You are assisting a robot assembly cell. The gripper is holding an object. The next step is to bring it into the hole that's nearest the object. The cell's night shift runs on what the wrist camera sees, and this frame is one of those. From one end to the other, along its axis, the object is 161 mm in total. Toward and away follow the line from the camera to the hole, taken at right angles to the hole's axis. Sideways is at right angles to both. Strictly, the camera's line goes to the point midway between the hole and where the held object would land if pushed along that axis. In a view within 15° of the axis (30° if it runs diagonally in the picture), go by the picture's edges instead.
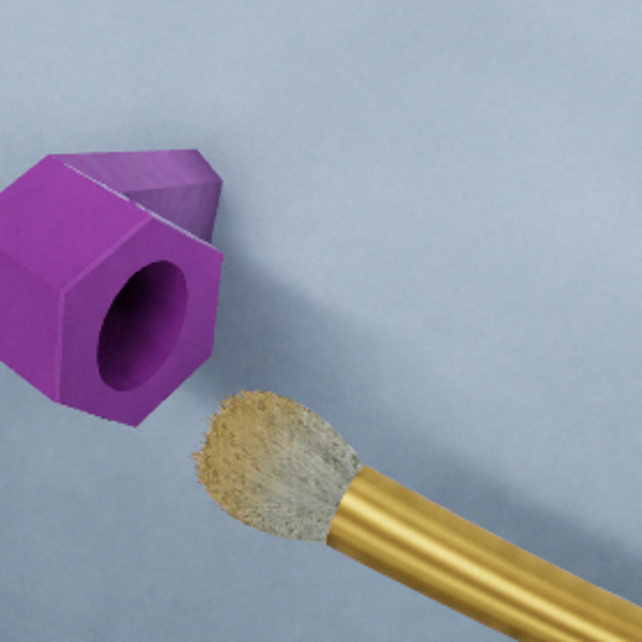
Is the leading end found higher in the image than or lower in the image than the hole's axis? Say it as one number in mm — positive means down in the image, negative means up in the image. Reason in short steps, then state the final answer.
Leading end at (205, 423), hole at (143, 326)
Gap along the axis ≈ 13.0 mm
Pushed straight in, it lands at (118, 365)
Its miss has a component of 45.2 px down in the image
Scale that way ≈ 9.91 px/mm
Offset = 45.2 / 9.91 = 4.6 mm
So: 4.6
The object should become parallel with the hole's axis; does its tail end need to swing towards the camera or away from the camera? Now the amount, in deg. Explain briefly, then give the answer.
If it were straight, the object would be seen about 52° from end-on
It's seen about 71° from end-on
Its tail end leans 71 - 52 = 19° away from the camera, so its leading end points towards the camera
So: 19° towards
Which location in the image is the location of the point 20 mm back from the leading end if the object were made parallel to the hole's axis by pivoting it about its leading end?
(364, 524)
